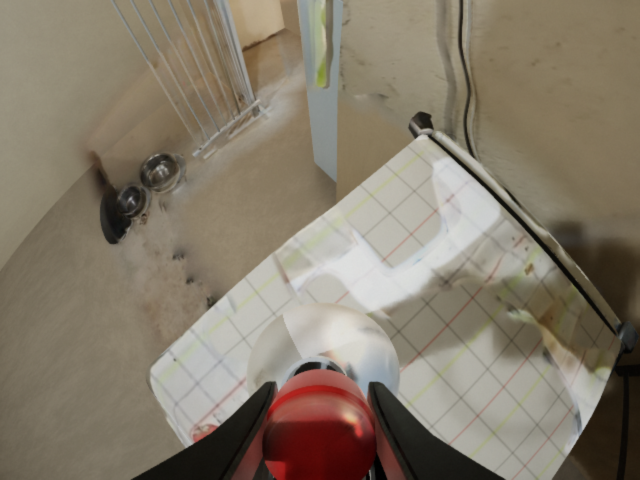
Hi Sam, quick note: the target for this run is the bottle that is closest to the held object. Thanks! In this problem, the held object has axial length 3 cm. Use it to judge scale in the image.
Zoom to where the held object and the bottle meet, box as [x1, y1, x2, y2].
[220, 300, 400, 480]
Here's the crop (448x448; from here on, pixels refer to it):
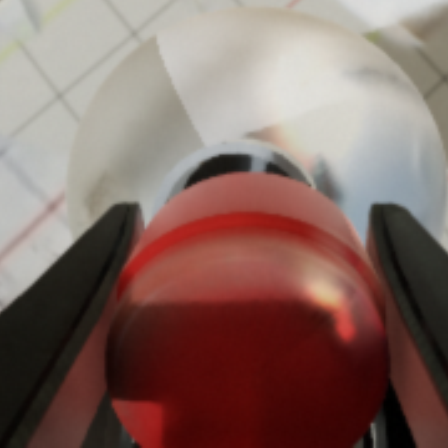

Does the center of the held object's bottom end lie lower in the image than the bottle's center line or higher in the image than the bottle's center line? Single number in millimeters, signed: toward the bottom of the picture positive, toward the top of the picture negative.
6

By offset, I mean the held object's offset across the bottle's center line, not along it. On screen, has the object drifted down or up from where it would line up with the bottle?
Down

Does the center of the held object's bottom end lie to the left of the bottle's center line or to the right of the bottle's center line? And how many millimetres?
2 mm right

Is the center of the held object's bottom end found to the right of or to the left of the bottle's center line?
Right

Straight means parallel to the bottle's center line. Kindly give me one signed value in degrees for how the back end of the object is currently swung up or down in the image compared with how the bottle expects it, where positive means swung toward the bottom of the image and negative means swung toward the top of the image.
+7°

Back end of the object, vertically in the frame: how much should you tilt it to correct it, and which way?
7°, up

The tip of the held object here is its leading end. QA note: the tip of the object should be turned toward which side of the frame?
Right

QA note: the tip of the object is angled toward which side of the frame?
Left

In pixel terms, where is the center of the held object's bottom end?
(250, 278)

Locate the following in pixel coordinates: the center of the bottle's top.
(235, 224)

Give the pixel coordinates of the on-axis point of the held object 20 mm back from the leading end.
(248, 340)

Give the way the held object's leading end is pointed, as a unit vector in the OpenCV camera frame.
[0.01, 0.20, 0.98]

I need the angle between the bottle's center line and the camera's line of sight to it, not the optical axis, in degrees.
9

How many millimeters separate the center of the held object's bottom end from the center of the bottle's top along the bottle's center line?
Can't tell exactly when looking along the axis: about 3 to 15 mm. A side view would settle it.

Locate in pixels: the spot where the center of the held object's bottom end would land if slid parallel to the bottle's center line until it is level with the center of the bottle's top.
(254, 267)
